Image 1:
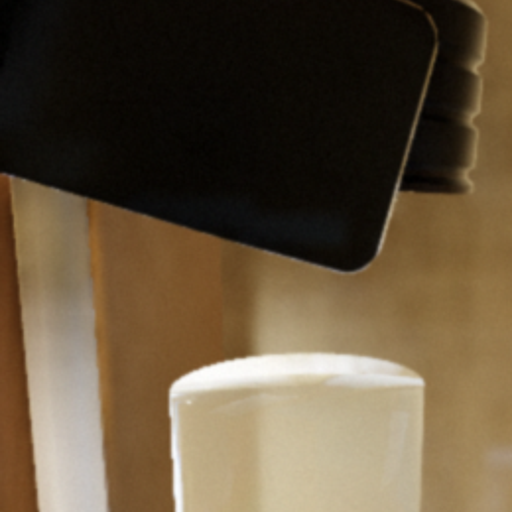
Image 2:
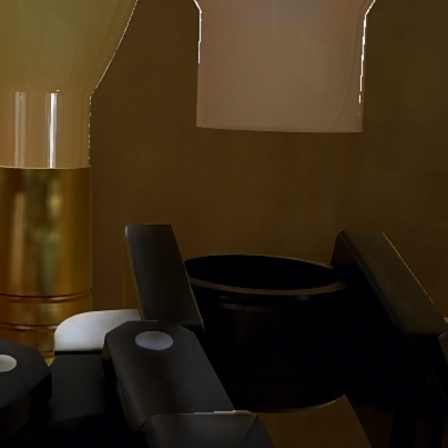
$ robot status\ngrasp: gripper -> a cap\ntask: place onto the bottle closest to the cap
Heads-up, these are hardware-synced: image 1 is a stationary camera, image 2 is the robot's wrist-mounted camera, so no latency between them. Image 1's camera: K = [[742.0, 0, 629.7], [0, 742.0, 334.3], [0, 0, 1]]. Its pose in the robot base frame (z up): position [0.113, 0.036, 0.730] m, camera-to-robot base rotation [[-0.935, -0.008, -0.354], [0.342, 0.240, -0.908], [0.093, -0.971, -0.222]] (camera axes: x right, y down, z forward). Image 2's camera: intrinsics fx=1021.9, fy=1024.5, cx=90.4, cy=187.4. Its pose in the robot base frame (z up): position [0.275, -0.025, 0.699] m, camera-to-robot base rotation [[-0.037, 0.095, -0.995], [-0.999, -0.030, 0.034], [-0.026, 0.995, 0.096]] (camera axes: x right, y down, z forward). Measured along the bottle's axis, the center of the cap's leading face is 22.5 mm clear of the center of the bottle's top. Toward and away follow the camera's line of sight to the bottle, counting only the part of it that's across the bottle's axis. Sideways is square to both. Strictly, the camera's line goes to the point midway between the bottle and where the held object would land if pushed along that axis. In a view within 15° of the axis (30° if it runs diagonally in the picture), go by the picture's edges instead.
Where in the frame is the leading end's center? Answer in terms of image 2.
[258, 271]
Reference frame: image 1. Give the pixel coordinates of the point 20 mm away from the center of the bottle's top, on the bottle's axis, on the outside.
[304, 198]
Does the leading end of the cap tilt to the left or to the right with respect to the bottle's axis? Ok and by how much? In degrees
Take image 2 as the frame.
Right, 0.7 degrees
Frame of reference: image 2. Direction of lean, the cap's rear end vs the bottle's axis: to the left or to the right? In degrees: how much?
Left, 0.7 degrees
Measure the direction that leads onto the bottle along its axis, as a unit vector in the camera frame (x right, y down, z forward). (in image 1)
[-0.09, 0.97, 0.22]
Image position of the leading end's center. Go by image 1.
[322, 175]
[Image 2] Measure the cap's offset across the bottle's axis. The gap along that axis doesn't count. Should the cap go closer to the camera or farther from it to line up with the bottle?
Closer
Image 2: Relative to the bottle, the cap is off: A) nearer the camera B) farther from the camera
B
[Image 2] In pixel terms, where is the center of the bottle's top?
[277, 128]
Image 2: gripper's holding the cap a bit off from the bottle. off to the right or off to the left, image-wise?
to the left
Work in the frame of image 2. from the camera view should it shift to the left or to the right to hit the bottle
to the right
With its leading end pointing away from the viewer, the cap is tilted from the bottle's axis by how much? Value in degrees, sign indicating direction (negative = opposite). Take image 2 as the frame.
-2.2
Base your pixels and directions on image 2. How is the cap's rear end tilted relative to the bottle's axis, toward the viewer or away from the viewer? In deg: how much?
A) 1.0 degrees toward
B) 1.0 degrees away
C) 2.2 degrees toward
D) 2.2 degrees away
D
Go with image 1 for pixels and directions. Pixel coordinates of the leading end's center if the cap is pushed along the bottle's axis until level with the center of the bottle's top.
[322, 388]
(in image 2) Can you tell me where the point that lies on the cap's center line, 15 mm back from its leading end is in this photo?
[253, 363]
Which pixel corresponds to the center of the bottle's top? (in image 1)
[305, 383]
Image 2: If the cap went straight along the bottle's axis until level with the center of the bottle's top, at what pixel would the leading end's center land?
[264, 127]
